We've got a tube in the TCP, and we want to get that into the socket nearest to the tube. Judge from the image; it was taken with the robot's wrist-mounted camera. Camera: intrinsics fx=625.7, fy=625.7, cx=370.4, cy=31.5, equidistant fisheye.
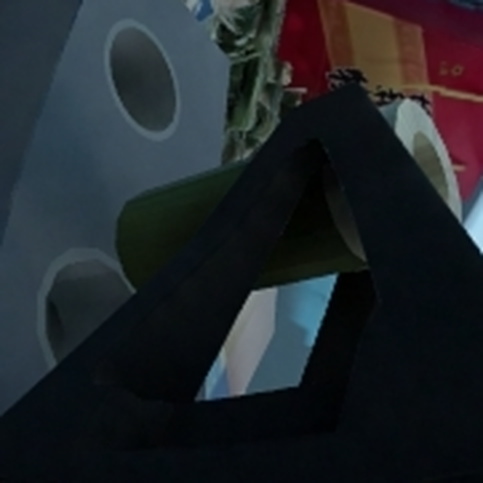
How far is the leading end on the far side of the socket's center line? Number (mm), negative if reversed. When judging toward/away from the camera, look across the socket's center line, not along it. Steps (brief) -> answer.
Leading end at [159, 248], socket at [98, 327]
Gap along the axis ≈ 15.0 mm
Pushed straight in, it lands at [109, 259]
Its miss has a component of 25.3 px away from the camera
Scale that way ≈ 2.89 px/mm
Offset = 25.3 / 2.89 = 8.8 mm
=> 8.8
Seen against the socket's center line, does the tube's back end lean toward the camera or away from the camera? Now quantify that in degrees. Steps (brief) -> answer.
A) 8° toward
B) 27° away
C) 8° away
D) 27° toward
If it were straight, the tube would be seen about 54° from end-on
It's seen about 46° from end-on
Its back end leans 54 - 46 = 8° toward the camera, so its leading end points away from the camera
=> A
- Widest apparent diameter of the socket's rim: 143 px
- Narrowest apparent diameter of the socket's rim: 95 px
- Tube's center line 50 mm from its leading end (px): [359, 194]
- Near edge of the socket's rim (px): [46, 338]
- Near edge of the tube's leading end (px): [116, 253]
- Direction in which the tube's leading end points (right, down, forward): [-0.87, 0.36, 0.32]
